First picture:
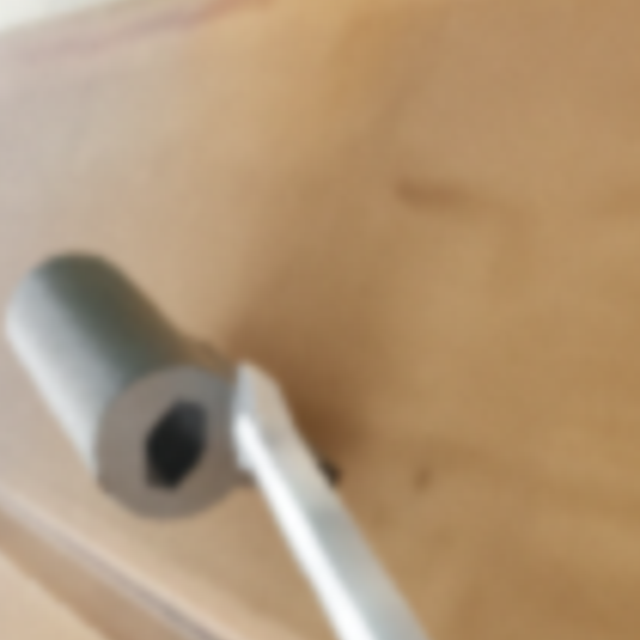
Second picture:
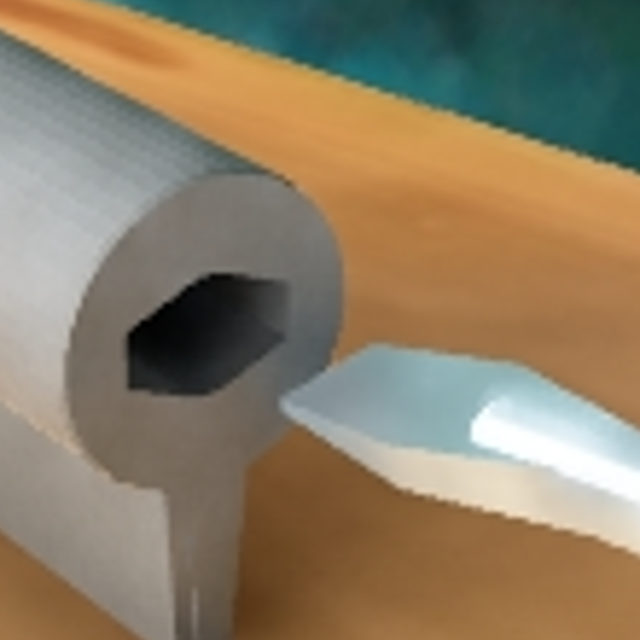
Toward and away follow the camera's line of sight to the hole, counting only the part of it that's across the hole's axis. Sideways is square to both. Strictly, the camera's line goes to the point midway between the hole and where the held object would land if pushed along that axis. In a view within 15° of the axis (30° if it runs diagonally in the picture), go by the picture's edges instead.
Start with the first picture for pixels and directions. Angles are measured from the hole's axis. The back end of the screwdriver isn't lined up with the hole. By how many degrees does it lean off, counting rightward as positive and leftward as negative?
-9°
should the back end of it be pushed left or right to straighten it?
right
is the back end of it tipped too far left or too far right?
left
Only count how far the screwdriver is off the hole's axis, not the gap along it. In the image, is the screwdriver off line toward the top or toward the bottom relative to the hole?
Toward the top
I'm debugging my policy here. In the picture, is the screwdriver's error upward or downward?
Upward
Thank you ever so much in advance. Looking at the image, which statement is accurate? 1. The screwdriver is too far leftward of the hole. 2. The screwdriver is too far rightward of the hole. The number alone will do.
2
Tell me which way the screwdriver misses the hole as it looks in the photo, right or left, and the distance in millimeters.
Right, 7.6 millimeters
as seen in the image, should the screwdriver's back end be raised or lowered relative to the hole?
it should be lowered.
